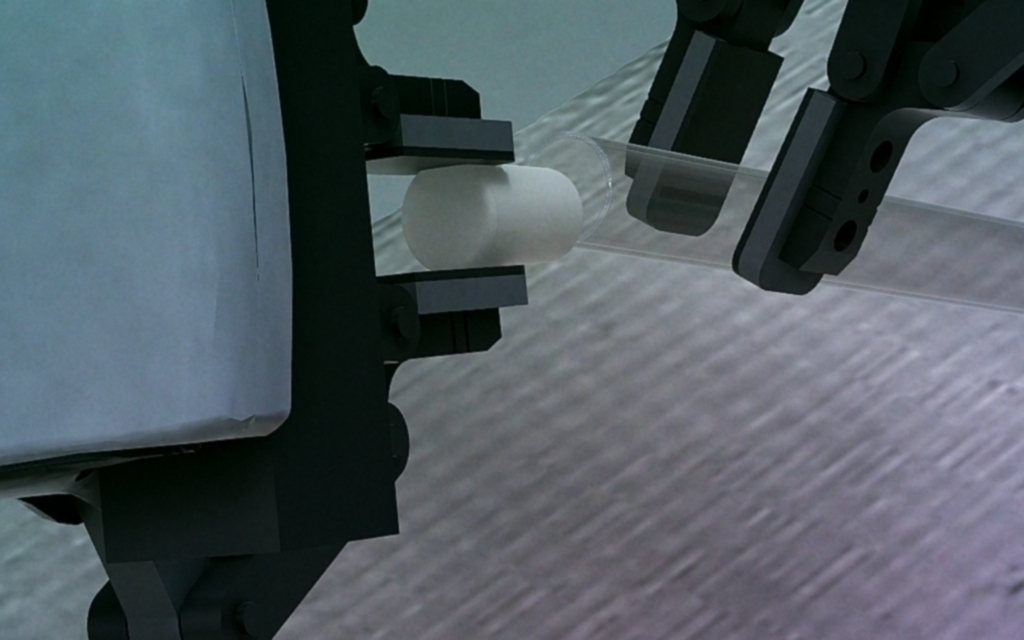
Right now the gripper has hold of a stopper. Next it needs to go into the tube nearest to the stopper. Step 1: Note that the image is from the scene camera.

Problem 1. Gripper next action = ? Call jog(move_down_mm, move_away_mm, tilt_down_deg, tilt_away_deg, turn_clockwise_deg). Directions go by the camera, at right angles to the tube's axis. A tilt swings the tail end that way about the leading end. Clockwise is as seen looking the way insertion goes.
jog(-5.0, 2.1, -6, 2, 0)
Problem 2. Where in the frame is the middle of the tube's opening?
(562, 188)
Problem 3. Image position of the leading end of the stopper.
(547, 215)
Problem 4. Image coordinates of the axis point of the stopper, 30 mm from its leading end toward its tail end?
(444, 217)
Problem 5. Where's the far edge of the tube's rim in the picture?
(522, 181)
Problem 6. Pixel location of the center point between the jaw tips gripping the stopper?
(450, 220)
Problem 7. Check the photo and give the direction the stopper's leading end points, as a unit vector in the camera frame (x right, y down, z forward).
[0.57, -0.04, 0.82]
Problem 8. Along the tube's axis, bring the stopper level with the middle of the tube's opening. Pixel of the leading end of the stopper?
(567, 218)
